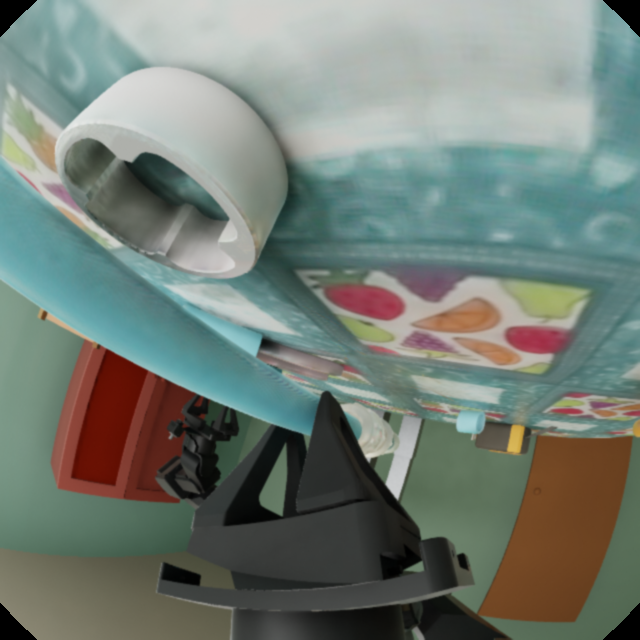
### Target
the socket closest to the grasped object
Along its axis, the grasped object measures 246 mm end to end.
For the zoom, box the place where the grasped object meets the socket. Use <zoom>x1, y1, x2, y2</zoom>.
<zoom>290, 360, 410, 480</zoom>
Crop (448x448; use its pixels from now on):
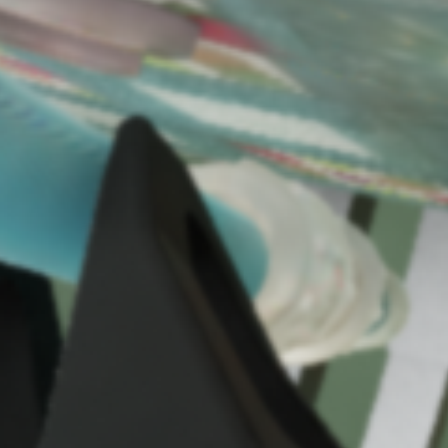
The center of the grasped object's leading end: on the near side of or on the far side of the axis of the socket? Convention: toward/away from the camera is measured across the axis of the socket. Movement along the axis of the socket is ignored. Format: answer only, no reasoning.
Near side
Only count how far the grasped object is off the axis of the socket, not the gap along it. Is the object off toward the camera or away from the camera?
toward the camera
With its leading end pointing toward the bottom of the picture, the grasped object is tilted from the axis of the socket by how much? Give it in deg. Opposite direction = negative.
0.2
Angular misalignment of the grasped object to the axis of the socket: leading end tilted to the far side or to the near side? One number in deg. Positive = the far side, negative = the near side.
-6.3
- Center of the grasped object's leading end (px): (215, 264)
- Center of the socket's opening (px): (213, 250)
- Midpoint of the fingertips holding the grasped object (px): (77, 174)
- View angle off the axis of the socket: 17.8 degrees
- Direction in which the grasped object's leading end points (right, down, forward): [0.45, 0.48, 0.75]
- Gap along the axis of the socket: 8.3 mm
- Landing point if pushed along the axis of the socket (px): (227, 269)
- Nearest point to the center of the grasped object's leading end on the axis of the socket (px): (200, 244)
